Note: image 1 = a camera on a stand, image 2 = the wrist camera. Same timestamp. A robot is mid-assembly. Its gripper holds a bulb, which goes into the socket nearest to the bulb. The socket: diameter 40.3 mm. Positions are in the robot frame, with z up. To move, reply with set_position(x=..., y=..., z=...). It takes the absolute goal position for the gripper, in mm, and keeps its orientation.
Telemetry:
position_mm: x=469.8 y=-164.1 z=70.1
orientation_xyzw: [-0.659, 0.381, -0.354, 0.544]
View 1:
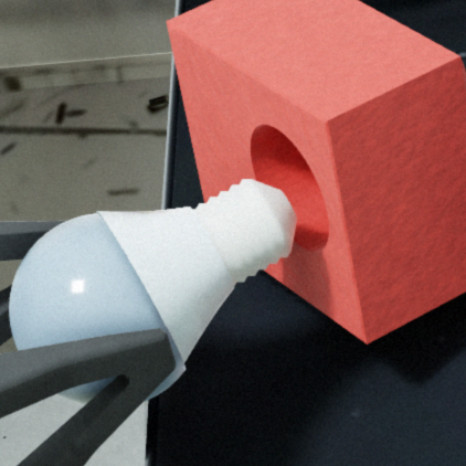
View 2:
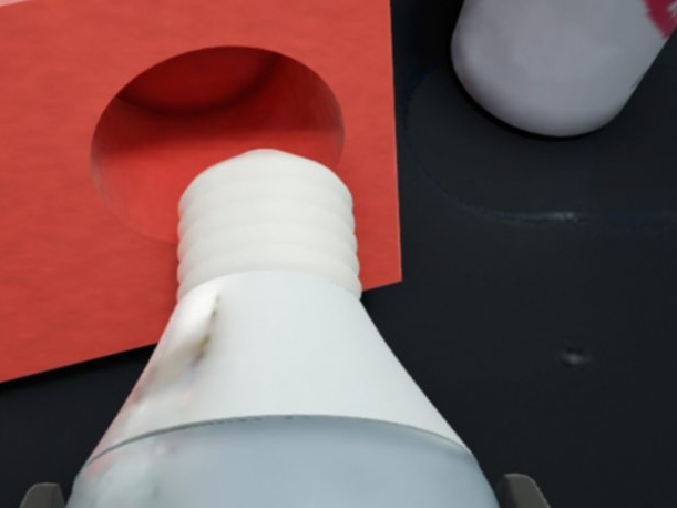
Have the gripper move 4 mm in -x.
set_position(x=465.8, y=-164.1, z=70.1)
